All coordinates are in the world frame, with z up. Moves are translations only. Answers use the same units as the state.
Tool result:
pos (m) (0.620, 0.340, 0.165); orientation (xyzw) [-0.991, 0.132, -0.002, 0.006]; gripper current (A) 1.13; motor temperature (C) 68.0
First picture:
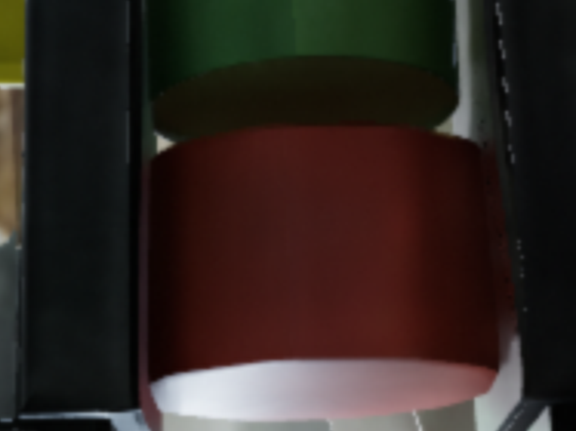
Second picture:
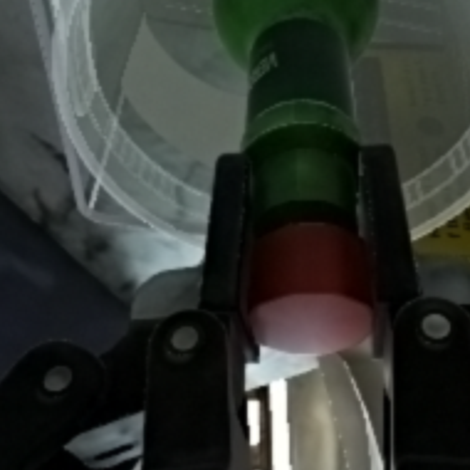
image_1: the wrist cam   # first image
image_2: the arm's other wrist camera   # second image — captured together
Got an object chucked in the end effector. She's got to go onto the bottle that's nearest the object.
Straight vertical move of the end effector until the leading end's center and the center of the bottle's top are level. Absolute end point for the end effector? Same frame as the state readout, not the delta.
(0.620, 0.340, 0.162)
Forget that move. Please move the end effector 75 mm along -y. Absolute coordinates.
(0.620, 0.265, 0.165)
